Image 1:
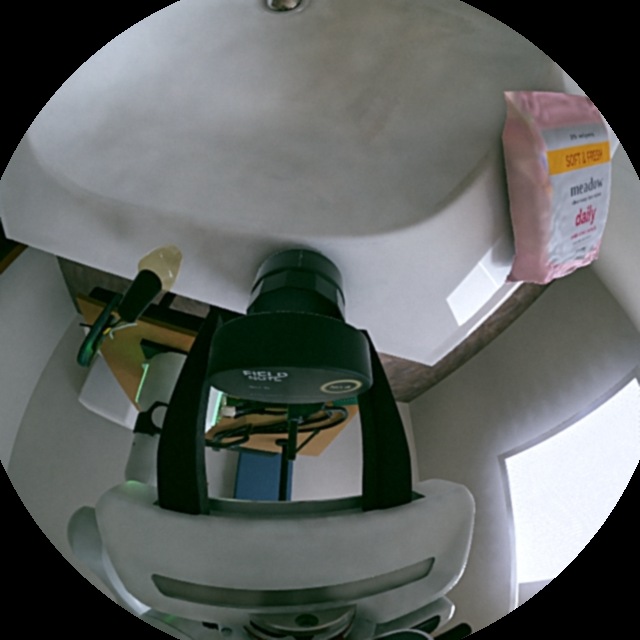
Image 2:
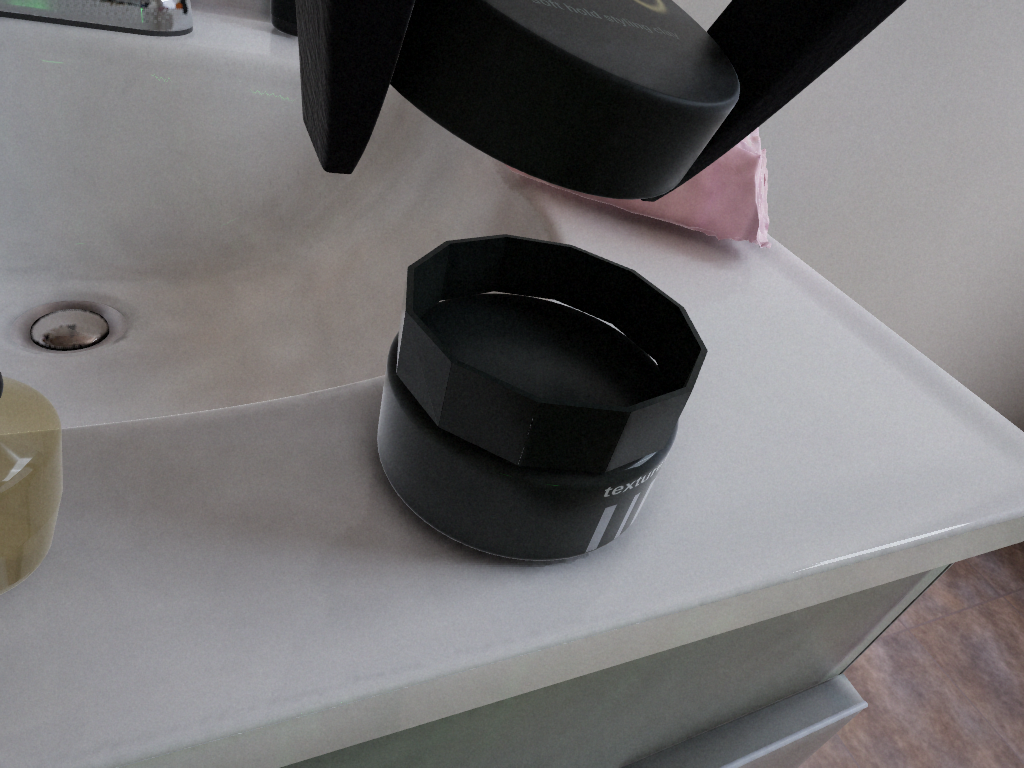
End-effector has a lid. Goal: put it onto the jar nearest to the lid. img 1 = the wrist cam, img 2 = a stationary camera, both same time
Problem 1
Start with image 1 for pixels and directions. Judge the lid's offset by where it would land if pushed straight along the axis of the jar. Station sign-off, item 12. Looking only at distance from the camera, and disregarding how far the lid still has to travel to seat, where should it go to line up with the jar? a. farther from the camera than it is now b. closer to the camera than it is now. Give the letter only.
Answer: a
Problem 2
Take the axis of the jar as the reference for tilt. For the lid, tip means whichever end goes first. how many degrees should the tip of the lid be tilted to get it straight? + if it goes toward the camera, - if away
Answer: -14.1°
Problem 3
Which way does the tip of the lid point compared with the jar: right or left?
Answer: Left
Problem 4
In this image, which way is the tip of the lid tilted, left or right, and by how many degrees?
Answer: Left, 4.8 degrees
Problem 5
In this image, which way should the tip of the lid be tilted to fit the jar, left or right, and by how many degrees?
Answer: Right, 4.8 degrees
